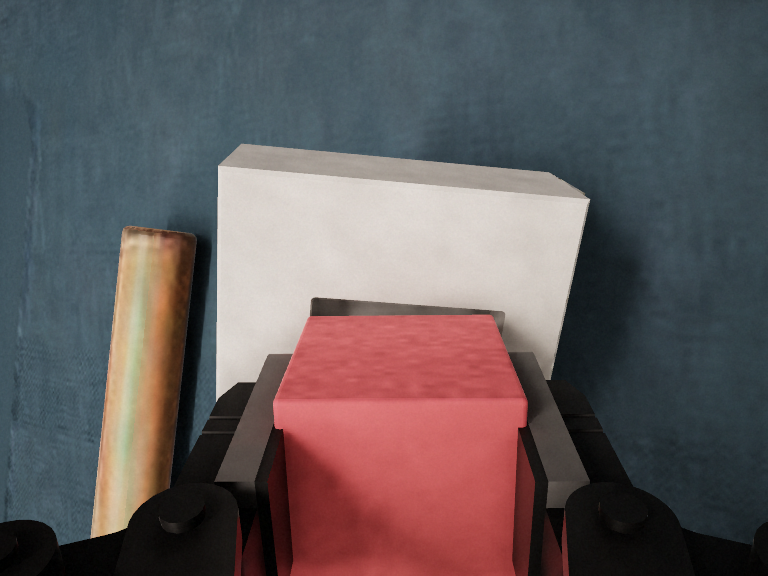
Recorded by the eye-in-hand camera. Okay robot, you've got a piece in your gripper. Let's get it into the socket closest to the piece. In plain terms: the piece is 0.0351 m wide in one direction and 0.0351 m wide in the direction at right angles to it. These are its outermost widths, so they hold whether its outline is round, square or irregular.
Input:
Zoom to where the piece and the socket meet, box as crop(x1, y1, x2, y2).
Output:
crop(140, 176, 540, 576)
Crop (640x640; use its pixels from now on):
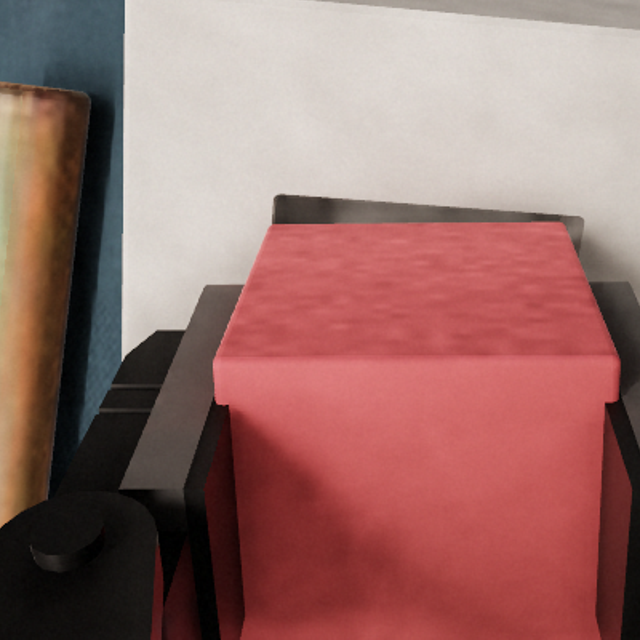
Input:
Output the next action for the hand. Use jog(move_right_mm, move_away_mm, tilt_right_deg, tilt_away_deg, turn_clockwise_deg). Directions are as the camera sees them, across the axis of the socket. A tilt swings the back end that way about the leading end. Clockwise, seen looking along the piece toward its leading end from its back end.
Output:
jog(-0.1, -0.3, 4, 5, 7)
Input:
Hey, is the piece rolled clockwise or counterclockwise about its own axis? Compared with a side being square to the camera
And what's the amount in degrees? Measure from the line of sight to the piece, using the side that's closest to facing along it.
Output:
0 deg
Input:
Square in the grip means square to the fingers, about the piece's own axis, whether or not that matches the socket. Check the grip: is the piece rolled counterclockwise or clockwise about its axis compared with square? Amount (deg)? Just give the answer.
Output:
0 deg
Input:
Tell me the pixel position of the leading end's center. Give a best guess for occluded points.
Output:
[417, 355]
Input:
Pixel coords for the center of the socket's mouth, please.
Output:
[414, 342]
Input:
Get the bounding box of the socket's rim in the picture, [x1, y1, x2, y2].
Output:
[256, 193, 585, 474]
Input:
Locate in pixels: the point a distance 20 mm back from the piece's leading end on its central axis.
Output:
[417, 443]
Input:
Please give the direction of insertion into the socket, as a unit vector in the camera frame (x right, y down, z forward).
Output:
[-0.05, -0.36, 0.93]
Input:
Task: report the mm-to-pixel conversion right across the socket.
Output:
8.0
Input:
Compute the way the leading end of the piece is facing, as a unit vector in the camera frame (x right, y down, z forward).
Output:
[0.02, -0.30, 0.96]
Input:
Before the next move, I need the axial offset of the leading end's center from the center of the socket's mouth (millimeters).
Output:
2.7
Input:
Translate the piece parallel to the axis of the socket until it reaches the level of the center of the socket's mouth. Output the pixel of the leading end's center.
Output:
[415, 344]
